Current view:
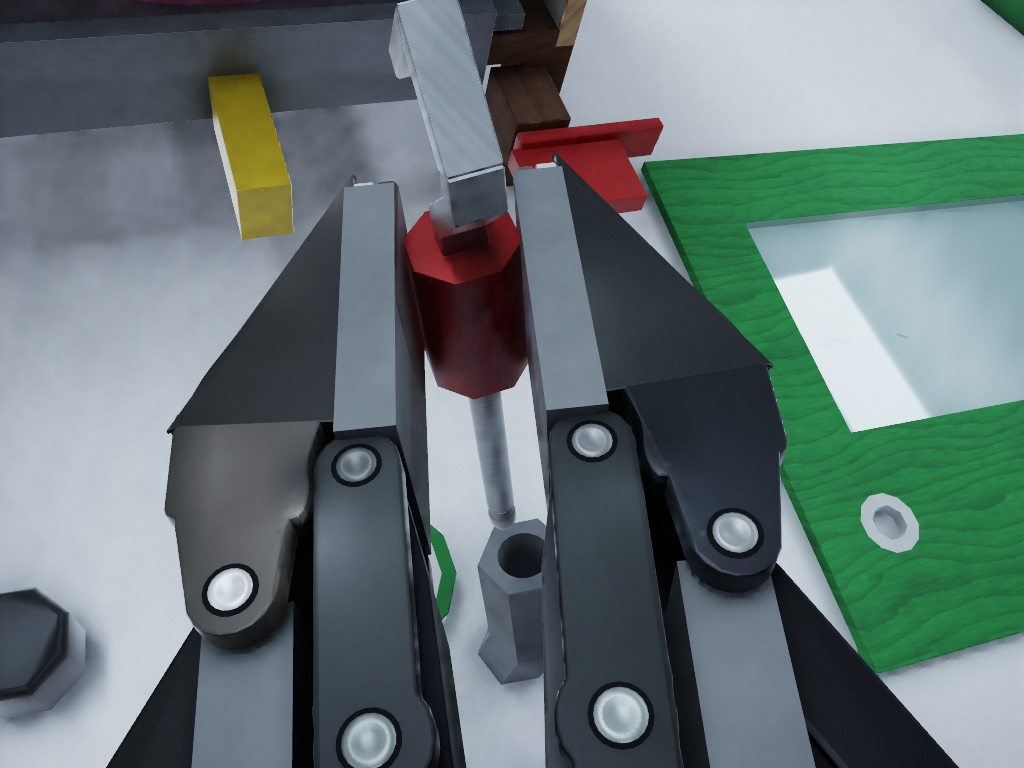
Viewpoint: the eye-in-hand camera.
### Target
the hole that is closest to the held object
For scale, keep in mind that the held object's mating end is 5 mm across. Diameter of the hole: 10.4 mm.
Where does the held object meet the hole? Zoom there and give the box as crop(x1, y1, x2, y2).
crop(370, 350, 620, 600)
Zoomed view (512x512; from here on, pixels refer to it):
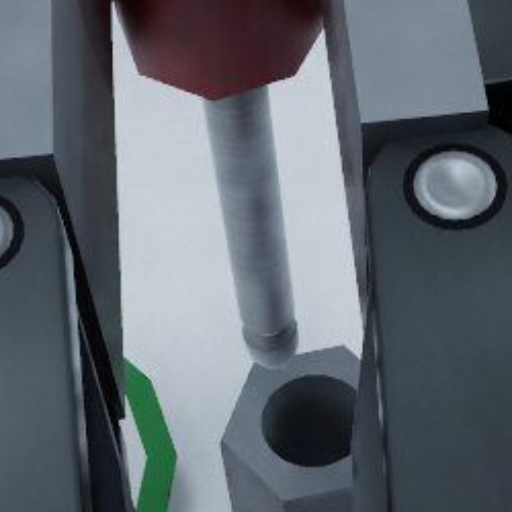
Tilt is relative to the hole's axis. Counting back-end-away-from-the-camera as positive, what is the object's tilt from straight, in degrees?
-7 degrees
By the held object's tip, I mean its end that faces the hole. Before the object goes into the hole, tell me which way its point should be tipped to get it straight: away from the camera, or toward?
Toward
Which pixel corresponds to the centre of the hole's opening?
[314, 420]
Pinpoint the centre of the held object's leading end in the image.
[274, 359]
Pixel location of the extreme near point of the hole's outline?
[320, 466]
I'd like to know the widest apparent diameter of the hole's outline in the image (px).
108 px
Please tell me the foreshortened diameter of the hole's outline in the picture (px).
92 px
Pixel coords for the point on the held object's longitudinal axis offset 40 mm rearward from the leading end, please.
[236, 101]
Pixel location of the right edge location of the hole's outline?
[368, 413]
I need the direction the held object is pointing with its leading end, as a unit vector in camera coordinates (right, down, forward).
[0.06, 0.61, 0.79]
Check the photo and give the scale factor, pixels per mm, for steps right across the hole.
10.4
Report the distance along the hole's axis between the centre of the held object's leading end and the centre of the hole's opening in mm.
11.0 mm
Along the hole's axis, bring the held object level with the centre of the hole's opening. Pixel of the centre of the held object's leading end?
[283, 425]
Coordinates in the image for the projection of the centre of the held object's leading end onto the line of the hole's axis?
[307, 353]
